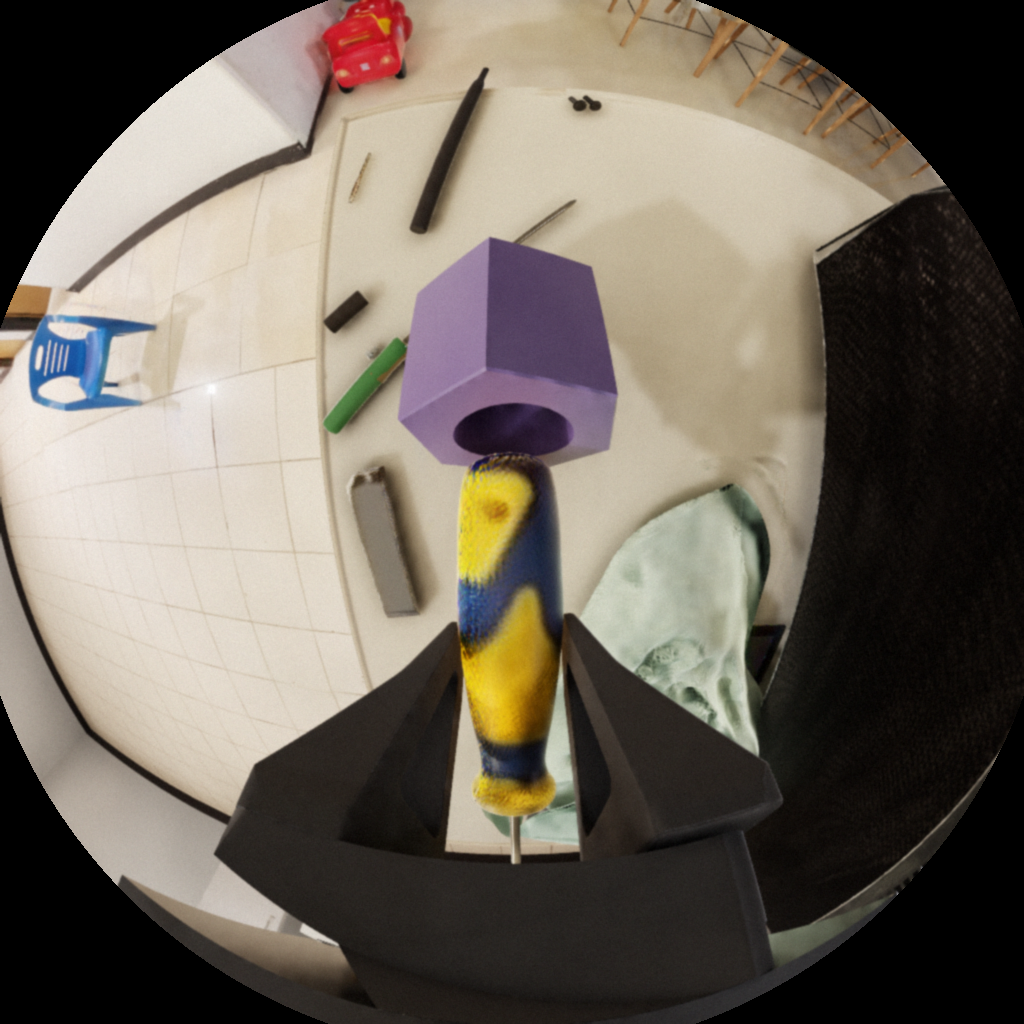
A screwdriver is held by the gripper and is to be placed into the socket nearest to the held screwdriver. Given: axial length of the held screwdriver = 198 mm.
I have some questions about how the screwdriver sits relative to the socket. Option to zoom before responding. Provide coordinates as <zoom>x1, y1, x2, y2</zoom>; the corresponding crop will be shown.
<zoom>220, 260, 790, 830</zoom>
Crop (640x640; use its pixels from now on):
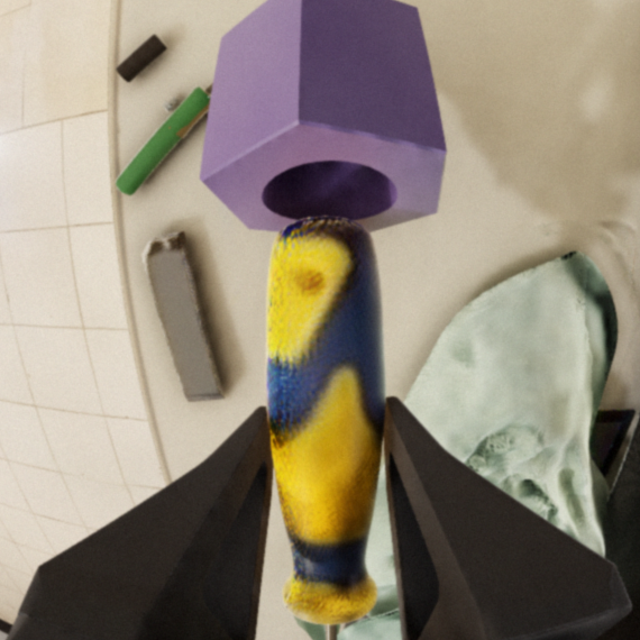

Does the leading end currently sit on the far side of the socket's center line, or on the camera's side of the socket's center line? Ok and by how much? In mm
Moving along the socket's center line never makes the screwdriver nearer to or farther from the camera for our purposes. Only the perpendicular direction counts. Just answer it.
Far side, 15 mm

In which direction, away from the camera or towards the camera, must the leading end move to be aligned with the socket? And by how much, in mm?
Towards, 15 mm

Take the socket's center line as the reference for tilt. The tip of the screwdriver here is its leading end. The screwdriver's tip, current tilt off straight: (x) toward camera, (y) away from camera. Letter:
x

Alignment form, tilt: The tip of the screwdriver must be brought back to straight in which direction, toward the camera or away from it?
The tip must be brought back 4° away from the camera.

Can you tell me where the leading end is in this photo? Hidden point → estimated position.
[323, 224]

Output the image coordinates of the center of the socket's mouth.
[329, 196]

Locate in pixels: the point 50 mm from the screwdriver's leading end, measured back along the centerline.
[327, 413]

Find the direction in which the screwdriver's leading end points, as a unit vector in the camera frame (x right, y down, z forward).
[-0.02, -0.98, 0.17]

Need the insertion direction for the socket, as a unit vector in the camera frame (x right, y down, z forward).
[-0.02, -0.97, 0.25]

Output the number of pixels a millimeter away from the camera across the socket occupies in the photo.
1.8

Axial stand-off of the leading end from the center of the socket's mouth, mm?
1 mm

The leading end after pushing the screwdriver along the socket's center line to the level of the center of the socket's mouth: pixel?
[323, 220]
